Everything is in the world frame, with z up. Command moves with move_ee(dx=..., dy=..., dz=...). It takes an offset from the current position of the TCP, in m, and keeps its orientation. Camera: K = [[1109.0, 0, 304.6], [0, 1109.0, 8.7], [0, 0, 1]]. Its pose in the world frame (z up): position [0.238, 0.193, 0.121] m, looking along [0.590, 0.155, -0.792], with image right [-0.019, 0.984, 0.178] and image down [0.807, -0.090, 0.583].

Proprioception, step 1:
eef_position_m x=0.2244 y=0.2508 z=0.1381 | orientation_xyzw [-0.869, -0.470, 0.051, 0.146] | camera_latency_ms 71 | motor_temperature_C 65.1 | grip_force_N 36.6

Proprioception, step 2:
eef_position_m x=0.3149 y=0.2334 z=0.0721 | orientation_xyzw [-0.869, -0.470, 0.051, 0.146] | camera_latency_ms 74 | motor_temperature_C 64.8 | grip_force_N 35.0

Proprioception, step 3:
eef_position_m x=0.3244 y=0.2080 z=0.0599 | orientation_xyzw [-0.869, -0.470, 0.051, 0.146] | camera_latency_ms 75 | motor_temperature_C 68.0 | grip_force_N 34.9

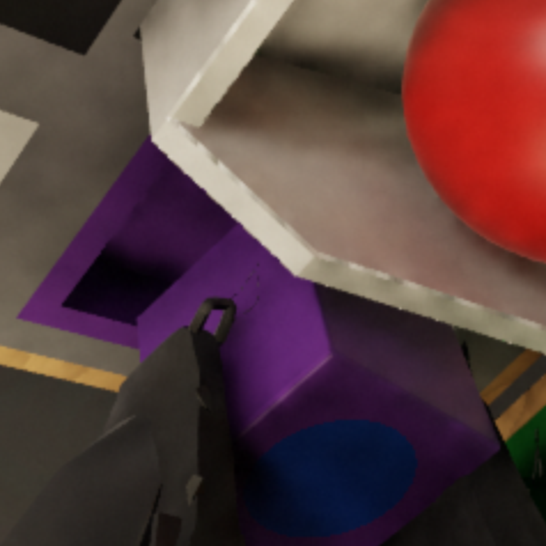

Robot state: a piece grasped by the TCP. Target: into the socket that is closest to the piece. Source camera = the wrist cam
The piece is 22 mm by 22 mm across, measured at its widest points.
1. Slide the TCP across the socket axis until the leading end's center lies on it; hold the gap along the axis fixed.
move_ee(dx=0.0032, dy=-0.0061, dz=0.0000)
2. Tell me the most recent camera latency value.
75 ms
